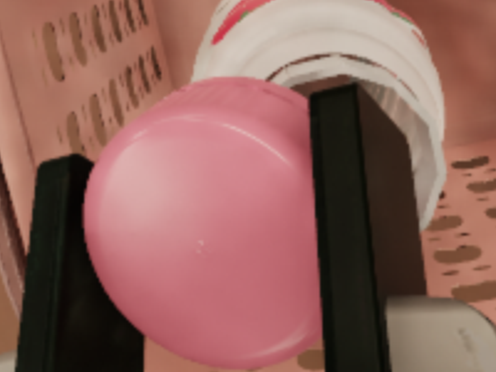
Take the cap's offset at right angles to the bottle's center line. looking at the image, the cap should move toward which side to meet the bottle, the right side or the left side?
the right side
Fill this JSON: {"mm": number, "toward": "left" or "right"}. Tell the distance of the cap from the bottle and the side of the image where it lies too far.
{"mm": 15.5, "toward": "left"}
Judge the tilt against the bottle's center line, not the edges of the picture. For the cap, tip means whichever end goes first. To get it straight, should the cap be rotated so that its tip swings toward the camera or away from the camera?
Away from the camera
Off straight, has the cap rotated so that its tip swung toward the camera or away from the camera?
Toward the camera
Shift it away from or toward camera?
Toward
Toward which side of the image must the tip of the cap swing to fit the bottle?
Left
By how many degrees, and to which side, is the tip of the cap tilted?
19° to the right
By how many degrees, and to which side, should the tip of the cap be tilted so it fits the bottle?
19° to the left
